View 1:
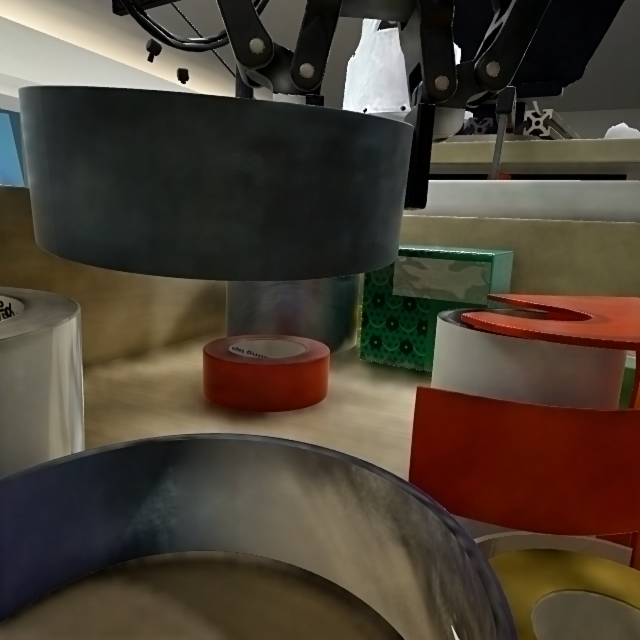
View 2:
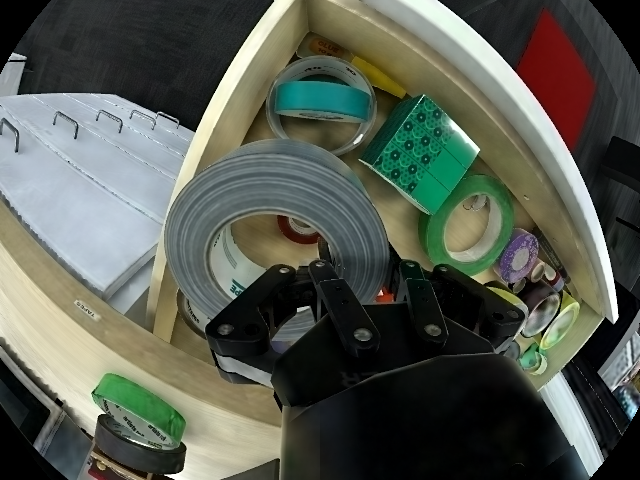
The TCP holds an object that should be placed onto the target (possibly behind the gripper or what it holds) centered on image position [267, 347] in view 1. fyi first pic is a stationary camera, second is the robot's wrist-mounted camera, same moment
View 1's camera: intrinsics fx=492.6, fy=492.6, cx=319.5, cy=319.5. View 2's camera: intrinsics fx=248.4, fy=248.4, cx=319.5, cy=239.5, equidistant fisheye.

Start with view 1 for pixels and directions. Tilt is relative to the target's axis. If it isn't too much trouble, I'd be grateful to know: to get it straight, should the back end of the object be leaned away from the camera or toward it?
Away
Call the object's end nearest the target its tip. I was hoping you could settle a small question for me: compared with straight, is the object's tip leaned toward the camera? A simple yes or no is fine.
No
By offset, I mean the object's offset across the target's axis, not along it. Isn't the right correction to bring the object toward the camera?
Yes
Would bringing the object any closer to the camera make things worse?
No
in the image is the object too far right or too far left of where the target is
too far left
